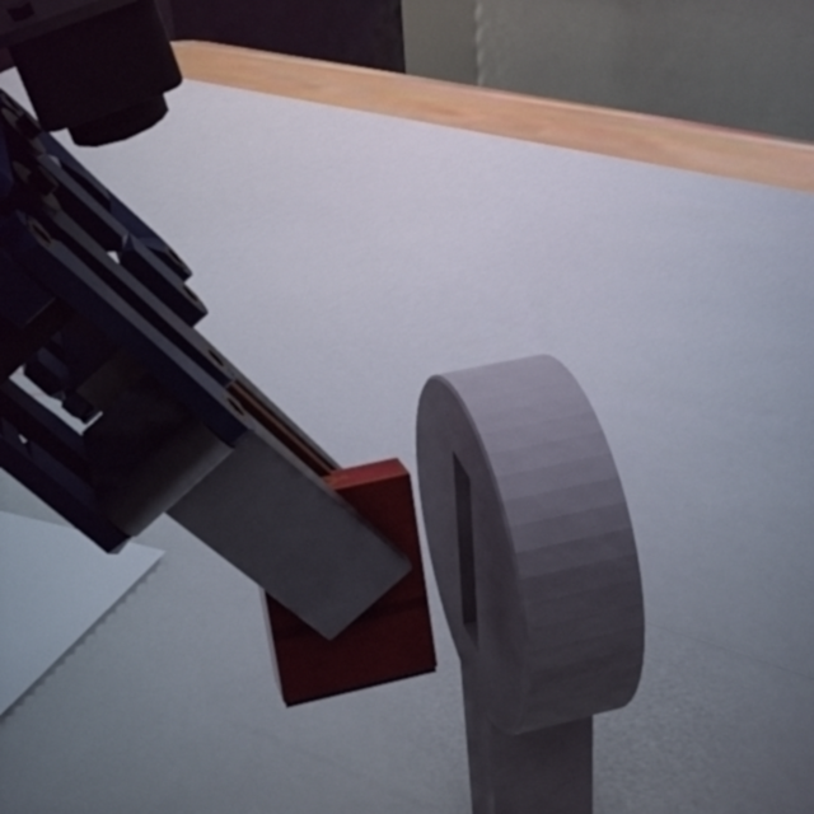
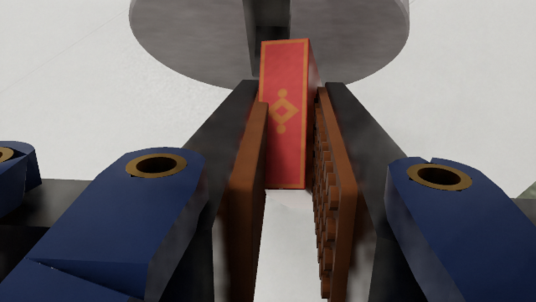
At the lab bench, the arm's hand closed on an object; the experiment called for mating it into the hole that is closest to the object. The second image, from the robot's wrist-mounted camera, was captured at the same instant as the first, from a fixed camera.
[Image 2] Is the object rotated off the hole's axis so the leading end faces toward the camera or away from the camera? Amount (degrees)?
Toward, 0.7°

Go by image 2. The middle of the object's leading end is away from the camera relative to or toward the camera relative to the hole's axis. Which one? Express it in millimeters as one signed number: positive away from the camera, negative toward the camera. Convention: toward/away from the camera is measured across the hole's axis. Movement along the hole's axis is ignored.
-6

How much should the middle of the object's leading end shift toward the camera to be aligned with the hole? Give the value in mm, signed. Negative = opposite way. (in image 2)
-6

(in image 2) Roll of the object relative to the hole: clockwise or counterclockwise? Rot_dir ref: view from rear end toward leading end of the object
Counterclockwise

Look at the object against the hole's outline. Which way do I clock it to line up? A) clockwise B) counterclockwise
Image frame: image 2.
A

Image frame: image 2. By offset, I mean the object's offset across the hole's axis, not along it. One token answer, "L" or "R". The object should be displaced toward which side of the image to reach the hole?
L

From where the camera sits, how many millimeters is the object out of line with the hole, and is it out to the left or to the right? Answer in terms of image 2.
9 mm, to the right

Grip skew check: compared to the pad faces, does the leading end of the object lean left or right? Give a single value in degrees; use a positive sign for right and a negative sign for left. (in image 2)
0.0

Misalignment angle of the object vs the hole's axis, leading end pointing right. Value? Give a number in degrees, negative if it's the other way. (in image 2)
0.1
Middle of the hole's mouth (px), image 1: (466, 554)
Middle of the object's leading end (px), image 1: (418, 565)
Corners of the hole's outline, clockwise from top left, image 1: (452, 449), (470, 478), (479, 655), (462, 623)
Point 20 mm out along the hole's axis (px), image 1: (373, 574)
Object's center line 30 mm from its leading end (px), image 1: (272, 598)
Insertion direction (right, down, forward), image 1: [0.96, -0.19, 0.21]
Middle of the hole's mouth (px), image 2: (268, 45)
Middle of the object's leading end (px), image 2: (300, 78)
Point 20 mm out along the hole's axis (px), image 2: (265, 112)
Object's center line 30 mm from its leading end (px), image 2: (296, 193)
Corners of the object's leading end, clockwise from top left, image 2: (260, 40), (309, 37), (327, 105), (294, 106)
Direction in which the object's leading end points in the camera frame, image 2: [0.05, -0.97, 0.22]
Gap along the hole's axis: 13 mm
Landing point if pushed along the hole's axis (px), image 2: (301, 35)
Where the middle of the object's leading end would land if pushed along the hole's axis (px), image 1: (478, 552)
